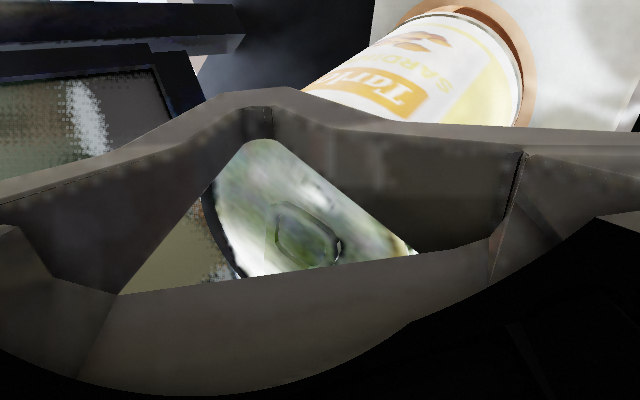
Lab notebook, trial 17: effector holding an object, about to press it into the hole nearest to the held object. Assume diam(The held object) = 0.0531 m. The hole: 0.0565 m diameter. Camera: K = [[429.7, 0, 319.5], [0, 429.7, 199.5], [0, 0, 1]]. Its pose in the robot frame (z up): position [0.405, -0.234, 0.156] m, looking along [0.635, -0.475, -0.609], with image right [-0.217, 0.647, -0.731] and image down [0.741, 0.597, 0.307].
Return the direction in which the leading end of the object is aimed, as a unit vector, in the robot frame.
[-0.07, -0.29, -0.95]
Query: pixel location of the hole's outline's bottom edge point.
[461, 164]
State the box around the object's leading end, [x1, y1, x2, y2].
[369, 11, 522, 162]
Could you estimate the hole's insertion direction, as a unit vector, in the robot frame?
[0.00, 0.00, -1.00]
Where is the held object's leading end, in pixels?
[438, 94]
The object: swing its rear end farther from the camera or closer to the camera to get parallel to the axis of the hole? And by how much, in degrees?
10.2° farther
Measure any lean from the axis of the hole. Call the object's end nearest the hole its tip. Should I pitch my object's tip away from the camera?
No.
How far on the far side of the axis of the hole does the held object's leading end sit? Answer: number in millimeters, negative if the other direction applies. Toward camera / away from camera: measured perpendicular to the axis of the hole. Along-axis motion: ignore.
-4
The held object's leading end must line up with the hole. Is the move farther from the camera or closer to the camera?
farther
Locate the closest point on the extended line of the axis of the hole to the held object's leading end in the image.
[428, 94]
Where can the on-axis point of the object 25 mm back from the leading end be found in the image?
[410, 123]
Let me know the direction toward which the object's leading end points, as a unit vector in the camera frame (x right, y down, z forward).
[0.52, -0.52, 0.67]
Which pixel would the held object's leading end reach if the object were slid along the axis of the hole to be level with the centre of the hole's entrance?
[455, 89]
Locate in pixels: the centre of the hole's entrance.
[445, 90]
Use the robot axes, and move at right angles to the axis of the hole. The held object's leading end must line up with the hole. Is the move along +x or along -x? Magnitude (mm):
2 mm +x
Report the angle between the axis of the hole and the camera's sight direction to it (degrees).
32.8
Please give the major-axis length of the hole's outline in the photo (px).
160
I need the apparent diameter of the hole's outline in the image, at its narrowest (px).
138
